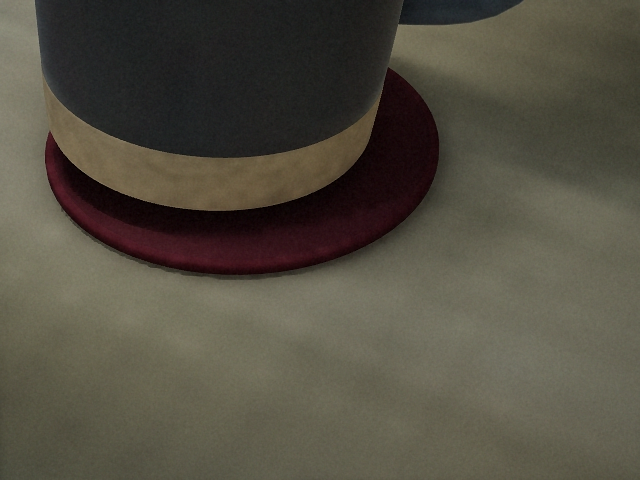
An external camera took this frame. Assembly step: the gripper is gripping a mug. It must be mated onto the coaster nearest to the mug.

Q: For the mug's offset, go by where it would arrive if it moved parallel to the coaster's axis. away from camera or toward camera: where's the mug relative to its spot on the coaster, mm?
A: away from camera, 1.6 mm
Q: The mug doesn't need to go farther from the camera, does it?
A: No, it doesn't.
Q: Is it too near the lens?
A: No
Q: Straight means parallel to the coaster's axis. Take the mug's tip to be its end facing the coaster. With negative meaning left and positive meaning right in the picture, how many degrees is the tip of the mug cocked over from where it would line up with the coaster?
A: -5.5°
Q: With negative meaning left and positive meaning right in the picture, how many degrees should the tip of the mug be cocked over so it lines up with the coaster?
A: 5.5°
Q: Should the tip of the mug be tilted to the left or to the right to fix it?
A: The tip should be tilted to the right.
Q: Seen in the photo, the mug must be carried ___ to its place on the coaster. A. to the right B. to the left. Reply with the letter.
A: A
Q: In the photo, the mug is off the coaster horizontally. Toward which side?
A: The left side
